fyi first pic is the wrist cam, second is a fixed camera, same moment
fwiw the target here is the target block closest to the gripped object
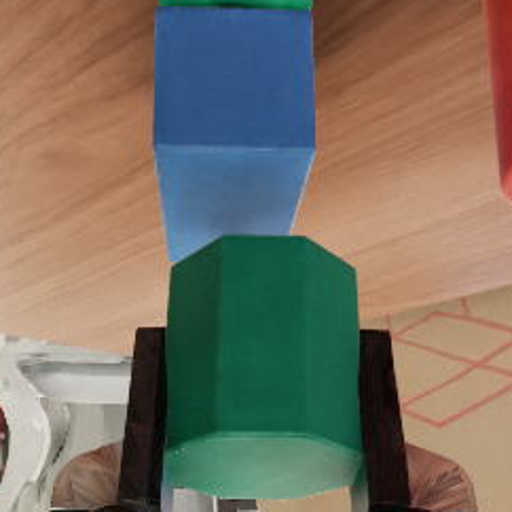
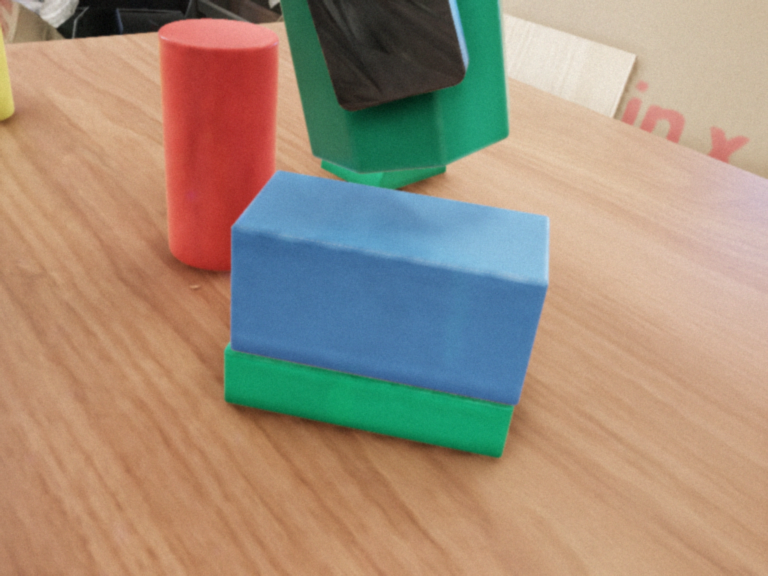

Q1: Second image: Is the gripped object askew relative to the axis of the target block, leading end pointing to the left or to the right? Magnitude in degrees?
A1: right, 14 deg

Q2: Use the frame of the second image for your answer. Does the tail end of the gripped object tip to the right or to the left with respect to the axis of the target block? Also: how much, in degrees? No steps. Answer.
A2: left, 14 deg

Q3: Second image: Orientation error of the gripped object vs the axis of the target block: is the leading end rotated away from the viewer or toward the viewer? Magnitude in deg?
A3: 0 deg

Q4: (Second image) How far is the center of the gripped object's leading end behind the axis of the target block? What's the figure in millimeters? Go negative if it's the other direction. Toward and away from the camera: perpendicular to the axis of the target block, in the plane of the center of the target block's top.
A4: +7

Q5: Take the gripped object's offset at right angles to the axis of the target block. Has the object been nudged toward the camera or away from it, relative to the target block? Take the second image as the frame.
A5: Away from it

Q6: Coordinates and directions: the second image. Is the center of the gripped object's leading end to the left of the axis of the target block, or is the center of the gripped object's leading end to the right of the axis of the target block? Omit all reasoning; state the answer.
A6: right

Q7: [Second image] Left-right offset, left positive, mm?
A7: -1 mm

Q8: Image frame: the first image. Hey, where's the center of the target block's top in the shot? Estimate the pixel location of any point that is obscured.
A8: [229, 217]

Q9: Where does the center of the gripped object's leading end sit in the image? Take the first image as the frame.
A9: [262, 286]

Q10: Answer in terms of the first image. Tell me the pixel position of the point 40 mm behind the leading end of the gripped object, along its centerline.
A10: [263, 469]

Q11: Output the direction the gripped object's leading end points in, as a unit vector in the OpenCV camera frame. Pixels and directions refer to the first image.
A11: [0.00, -0.89, 0.46]

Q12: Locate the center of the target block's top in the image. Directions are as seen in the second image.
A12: [399, 219]

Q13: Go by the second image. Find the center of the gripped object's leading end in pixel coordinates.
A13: [413, 133]

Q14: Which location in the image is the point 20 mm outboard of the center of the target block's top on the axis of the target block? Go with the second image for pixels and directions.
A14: [410, 122]

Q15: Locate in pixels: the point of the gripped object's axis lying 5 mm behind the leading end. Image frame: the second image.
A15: [409, 108]

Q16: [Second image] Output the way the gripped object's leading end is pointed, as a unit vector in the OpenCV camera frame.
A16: [0.15, 0.85, 0.50]

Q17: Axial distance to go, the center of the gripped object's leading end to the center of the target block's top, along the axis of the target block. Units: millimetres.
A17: 15 mm

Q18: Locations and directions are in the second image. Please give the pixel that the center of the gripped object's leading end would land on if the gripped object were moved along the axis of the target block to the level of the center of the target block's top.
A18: [404, 205]

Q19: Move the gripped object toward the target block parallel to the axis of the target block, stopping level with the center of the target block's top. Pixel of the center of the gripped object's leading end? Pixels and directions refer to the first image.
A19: [261, 217]
